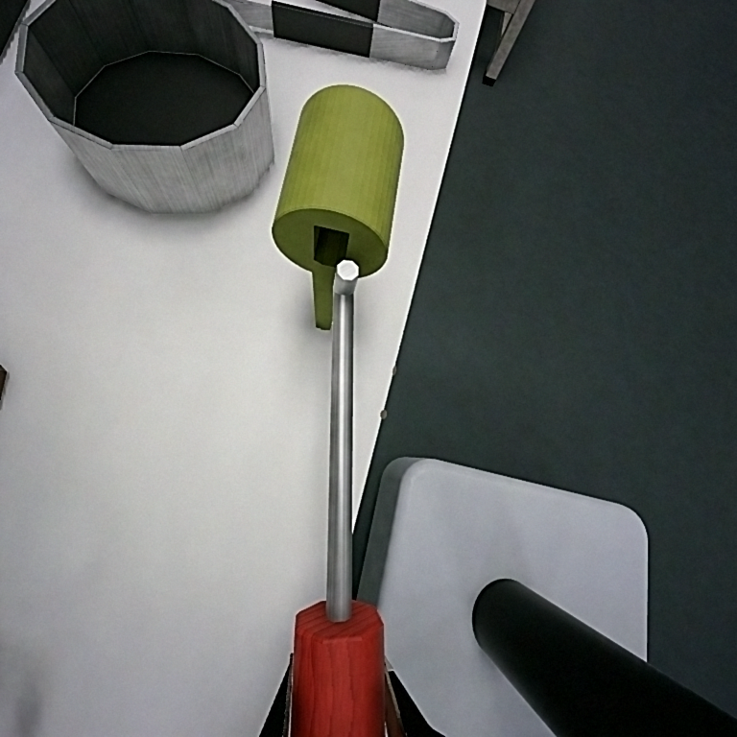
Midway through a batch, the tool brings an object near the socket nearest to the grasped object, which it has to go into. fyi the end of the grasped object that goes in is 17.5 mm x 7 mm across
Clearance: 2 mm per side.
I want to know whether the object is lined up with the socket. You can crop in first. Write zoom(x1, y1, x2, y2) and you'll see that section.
zoom(160, 200, 430, 470)
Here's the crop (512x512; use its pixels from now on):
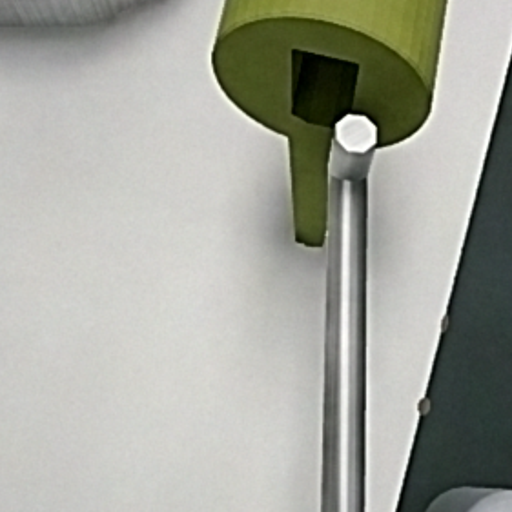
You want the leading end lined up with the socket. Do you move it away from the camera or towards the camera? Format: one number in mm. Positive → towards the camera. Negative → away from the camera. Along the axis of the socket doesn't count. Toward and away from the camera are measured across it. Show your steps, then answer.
Leading end at (351, 140), socket at (322, 93)
Gap along the axis ≈ 5.7 mm
Pushed straight in, it lands at (356, 112)
Its miss has a component of 10.1 px away from the camera
Scale that way ≈ 3.12 px/mm
Offset = 10.1 / 3.12 = 3.2 mm
Answer: 3.2
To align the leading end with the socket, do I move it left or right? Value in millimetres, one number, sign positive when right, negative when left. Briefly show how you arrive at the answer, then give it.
Leading end at (351, 140), socket at (322, 93)
Gap along the axis ≈ 5.7 mm
Pushed straight in, it lands at (356, 112)
Its miss has a component of 36.4 px right
Scale that way ≈ 5.71 px/mm
Offset = 36.4 / 5.71 = 6.4 mm
Answer: -6.4
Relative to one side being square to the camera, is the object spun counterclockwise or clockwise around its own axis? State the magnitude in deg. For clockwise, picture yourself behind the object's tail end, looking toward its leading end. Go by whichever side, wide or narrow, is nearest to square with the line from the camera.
clockwise, 5°
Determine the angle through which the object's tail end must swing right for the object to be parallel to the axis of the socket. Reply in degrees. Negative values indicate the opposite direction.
-9
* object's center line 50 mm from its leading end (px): (347, 422)
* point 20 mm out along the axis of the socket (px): (301, 197)
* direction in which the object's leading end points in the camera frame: [0.00, -0.97, 0.24]
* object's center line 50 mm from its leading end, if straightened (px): (300, 418)
